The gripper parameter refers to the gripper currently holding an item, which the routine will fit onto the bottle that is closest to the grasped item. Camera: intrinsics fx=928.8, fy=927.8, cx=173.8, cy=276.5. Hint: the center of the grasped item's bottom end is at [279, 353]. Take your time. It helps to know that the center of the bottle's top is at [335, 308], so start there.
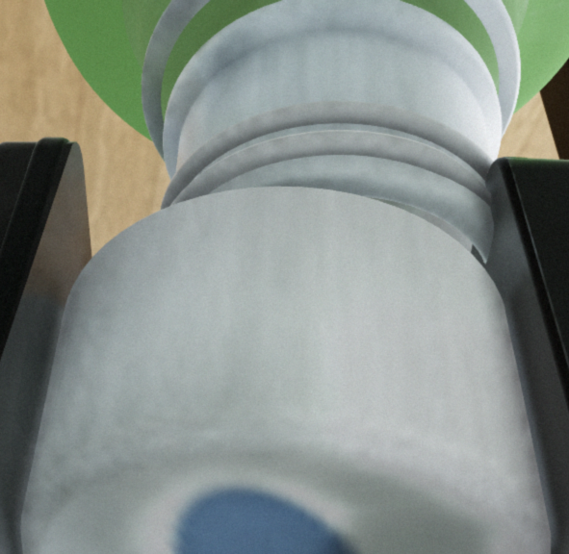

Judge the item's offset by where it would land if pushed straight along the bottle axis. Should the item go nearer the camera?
No
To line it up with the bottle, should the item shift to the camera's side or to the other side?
the other side
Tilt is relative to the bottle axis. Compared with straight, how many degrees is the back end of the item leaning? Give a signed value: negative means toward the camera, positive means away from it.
-3°
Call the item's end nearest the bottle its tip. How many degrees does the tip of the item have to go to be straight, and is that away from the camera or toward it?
3°, toward the camera
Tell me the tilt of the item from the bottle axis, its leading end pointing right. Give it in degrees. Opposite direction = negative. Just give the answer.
0
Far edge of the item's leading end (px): [285, 475]
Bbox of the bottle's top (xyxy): [161, 177, 519, 408]
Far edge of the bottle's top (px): [333, 409]
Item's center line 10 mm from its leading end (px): [278, 479]
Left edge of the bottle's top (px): [161, 310]
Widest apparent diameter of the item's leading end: 444 px
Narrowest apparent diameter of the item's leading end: 291 px
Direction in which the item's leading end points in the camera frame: [0.09, -0.71, 0.70]
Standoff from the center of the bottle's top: 5.7 mm
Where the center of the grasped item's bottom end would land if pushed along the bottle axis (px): [280, 291]
